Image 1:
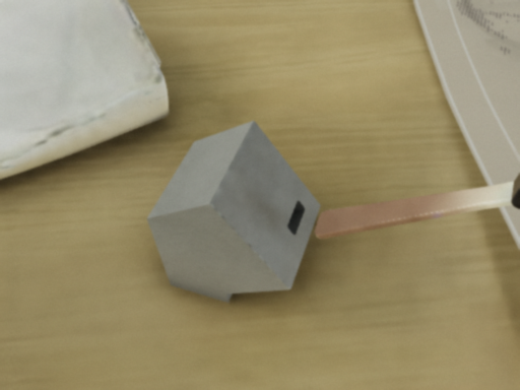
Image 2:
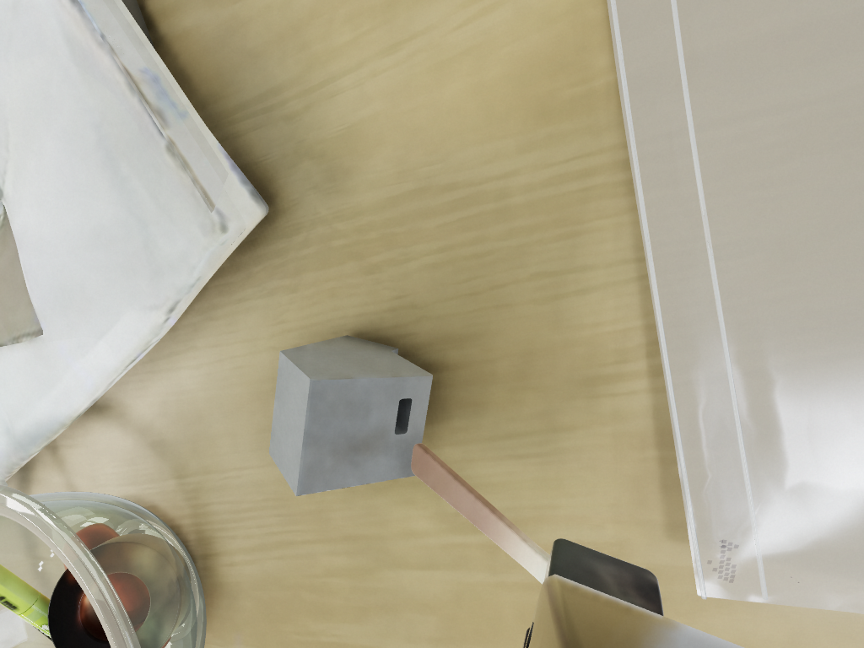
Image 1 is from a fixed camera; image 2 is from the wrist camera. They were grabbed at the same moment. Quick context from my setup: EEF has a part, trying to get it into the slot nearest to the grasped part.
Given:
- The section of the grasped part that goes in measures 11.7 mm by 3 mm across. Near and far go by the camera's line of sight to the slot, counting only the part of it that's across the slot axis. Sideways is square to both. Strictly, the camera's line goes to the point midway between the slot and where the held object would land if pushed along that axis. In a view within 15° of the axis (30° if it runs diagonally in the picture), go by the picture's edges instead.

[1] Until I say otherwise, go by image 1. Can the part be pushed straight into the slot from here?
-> No. Turn the part 2° clockwise, as seen from its rear end. Shift the part 4.4 mm toward the top of the picture and 7.8 mm further from the camera. Then slide it straight in.

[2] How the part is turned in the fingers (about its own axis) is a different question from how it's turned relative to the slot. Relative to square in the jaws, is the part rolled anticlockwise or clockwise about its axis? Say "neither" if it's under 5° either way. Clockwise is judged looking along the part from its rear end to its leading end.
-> neither
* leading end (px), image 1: (318, 225)
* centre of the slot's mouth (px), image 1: (296, 217)
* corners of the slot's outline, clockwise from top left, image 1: (297, 199), (305, 208), (294, 236), (287, 227)
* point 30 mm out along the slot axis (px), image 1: (363, 205)
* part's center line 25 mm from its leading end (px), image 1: (379, 215)
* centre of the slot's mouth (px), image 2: (403, 416)
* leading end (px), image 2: (414, 455)
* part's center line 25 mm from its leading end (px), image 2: (455, 490)
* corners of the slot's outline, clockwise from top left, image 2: (399, 398), (412, 398), (406, 433), (394, 434)
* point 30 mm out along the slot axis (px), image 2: (448, 451)
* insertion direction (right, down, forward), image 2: [-0.55, -0.23, 0.80]
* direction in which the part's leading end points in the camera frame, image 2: [-0.54, -0.23, 0.81]
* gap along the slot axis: 14.7 mm
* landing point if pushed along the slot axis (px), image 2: (394, 438)
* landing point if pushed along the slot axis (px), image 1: (286, 230)

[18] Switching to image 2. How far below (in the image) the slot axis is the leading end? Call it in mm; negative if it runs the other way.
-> 8.3
